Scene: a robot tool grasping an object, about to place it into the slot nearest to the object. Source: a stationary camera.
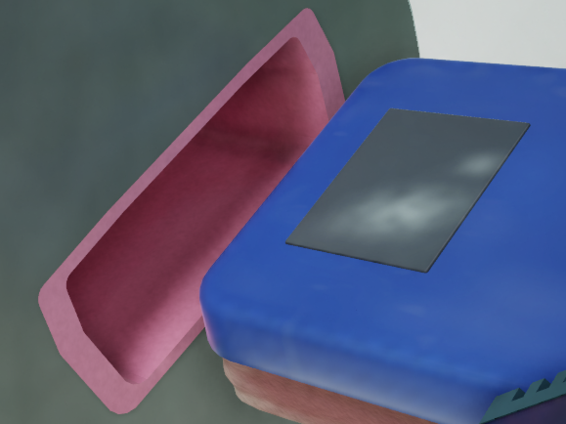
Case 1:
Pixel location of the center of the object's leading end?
(300, 225)
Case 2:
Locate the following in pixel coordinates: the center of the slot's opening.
(214, 210)
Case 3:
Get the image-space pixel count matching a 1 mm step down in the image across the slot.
6.7
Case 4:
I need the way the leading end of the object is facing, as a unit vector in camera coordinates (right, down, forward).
[-0.70, -0.20, 0.68]
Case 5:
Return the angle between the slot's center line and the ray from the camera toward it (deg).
49°
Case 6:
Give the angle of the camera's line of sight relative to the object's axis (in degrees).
57°
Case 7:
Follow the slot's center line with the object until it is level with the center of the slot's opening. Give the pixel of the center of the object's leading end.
(244, 211)
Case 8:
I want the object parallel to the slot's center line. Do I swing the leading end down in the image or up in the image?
up
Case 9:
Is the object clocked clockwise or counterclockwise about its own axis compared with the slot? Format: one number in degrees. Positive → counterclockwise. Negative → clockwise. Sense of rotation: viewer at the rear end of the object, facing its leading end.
-1
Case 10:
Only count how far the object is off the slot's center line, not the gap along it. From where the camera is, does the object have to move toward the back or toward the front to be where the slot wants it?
front
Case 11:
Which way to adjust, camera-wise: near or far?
Near.
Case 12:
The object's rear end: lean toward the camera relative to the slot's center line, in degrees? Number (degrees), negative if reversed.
-4
